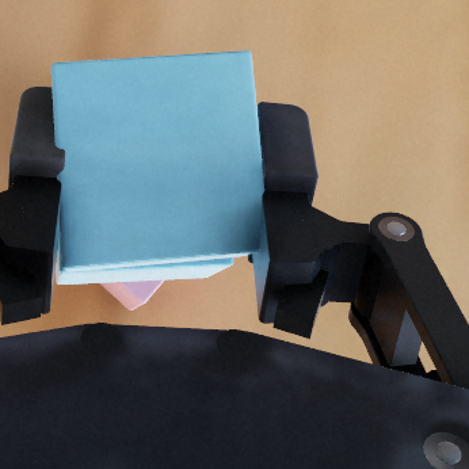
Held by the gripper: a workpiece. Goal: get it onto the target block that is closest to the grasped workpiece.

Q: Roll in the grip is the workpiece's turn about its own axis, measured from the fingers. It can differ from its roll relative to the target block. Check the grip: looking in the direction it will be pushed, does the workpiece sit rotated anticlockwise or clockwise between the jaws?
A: It sits rotated anticlockwise between the jaws.
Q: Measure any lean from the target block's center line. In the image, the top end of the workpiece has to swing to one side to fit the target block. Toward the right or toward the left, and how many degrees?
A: Toward the right, 2°
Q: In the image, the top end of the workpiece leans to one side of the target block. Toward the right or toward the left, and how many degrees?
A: Toward the left, 2°
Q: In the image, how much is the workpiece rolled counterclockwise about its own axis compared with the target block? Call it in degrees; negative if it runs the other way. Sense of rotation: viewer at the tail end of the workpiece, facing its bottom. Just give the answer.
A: 2
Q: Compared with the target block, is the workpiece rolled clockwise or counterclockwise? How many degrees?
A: 2° counterclockwise
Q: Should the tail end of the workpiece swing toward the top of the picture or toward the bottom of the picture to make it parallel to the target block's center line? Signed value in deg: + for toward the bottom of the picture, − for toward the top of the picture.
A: -4
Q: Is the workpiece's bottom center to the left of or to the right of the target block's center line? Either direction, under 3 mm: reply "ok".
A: ok
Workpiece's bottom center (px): (148, 175)
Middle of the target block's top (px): (145, 181)
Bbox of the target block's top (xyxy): [56, 95, 235, 274]
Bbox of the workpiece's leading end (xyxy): [55, 83, 243, 272]
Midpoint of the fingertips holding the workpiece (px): (159, 158)
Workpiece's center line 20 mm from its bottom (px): (155, 163)
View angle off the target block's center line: 10°
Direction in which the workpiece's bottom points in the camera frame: [-0.13, 0.23, 0.96]
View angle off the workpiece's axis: 6°
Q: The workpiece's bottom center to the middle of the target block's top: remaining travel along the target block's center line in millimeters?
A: Hard to tell from nearly end-on: roughly 0 to 22 mm. A look from the side would help.
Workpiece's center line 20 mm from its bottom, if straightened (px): (161, 154)
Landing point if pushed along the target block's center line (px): (146, 179)
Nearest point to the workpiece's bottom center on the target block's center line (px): (147, 177)
